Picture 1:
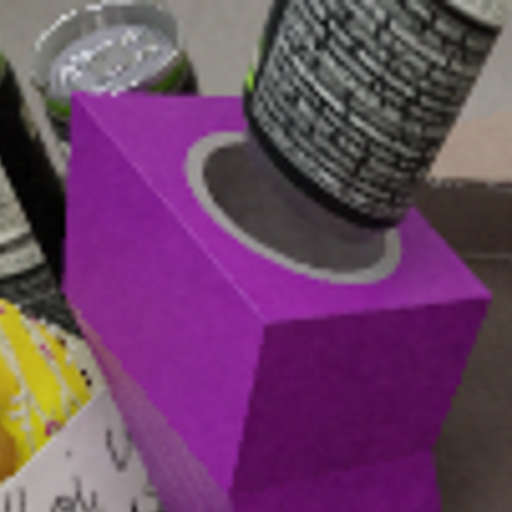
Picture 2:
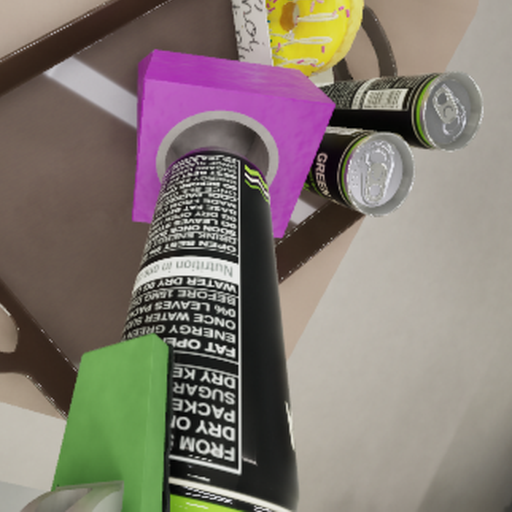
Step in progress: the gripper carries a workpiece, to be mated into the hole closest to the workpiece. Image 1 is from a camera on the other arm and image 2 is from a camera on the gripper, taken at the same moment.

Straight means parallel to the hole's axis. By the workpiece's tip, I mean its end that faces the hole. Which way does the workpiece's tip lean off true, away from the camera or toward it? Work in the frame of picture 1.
Toward
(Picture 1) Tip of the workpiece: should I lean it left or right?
Right.
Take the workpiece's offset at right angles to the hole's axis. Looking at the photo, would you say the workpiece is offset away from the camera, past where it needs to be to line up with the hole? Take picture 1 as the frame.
Yes
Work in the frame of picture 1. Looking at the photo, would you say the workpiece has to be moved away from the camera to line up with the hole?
No
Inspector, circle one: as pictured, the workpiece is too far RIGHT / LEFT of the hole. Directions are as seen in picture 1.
Right
